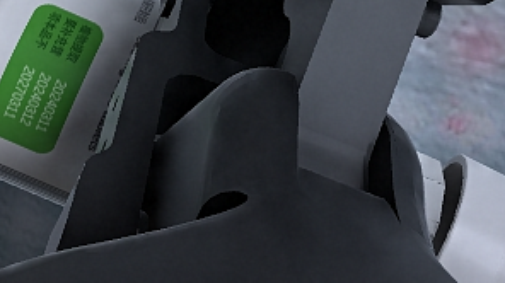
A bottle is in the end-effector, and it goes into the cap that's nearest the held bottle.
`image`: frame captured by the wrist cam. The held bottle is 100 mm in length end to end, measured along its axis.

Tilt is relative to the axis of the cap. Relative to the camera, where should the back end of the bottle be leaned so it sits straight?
Away from the camera
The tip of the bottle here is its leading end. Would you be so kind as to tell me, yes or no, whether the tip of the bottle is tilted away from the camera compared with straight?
Yes
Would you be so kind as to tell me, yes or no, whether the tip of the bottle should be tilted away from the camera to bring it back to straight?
No
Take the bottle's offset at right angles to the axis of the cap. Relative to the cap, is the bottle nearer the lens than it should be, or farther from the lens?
Farther
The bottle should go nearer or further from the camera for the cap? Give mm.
Nearer, 2.6 mm.
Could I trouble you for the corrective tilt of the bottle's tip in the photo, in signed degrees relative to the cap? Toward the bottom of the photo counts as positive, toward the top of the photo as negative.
+4°
